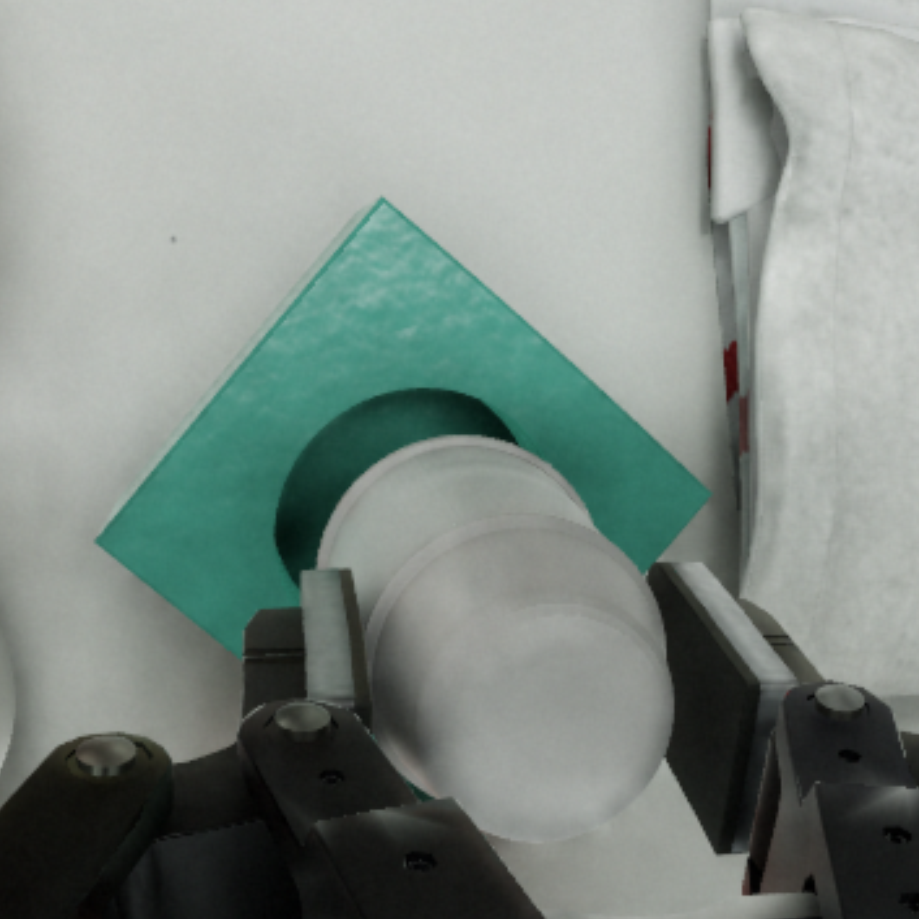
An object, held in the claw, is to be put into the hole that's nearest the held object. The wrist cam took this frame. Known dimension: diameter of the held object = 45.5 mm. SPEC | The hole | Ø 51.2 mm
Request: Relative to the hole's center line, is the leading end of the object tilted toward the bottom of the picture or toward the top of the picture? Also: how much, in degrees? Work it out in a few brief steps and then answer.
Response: Leading end at (459, 578)
50 mm back along its center line: (517, 671)
If it were straight, that would be at (524, 670)
The difference has a component of 0.7 px toward the bottom of the picture
At about 7.92 px/mm, that's 0.7 / 7.92 = 0.1 mm
Its back end leans asin(0.1 / 50) = 0° that way
Answer: 0°

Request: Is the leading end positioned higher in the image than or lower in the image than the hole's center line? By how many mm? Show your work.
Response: Leading end at (459, 578), hole at (422, 536)
Gap along the axis ≈ 20.6 mm
Pushed straight in, it lands at (440, 551)
Its miss has a component of 14.9 px toward the bottom of the picture
Scale that way ≈ 5.69 px/mm
Offset = 14.9 / 5.69 = 2.6 mm
Answer: lower, 2.6 mm

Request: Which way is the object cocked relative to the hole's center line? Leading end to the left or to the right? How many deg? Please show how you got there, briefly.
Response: Leading end at (459, 578)
50 mm back along its center line: (517, 671)
If it were straight, that would be at (524, 670)
The difference has a component of 6.5 px to the left
At about 8.01 px/mm, that's 6.5 / 8.01 = 0.8 mm
Its back end leans asin(0.8 / 50) = 1° that way, so its leading end points to the right
Answer: right, 1°
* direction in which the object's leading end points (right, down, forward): [0.04, -0.20, 0.98]
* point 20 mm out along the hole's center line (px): (439, 561)
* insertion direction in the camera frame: [0.03, -0.20, 0.98]
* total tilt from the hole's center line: 1°
